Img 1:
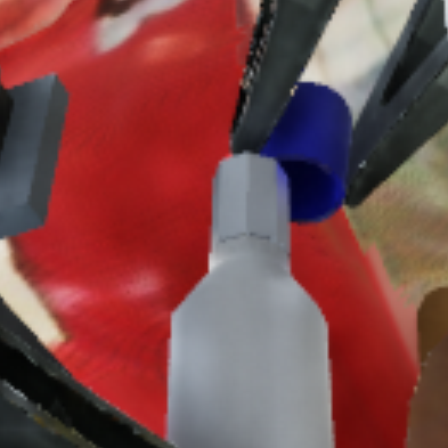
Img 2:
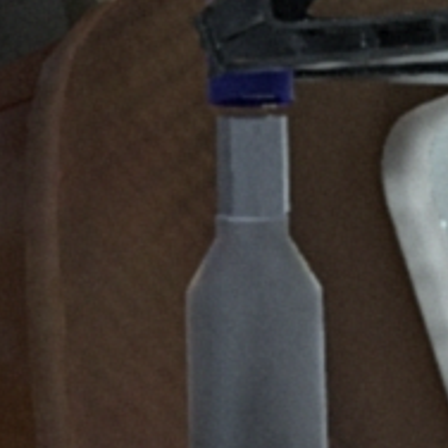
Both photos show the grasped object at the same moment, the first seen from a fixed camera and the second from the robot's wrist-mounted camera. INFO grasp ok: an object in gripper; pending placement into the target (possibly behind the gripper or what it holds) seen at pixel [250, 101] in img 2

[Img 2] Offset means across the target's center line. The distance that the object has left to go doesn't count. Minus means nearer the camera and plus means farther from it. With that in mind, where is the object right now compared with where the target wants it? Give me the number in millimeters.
-10 mm
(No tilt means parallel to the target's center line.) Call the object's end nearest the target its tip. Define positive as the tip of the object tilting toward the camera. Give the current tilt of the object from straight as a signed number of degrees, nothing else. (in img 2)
9
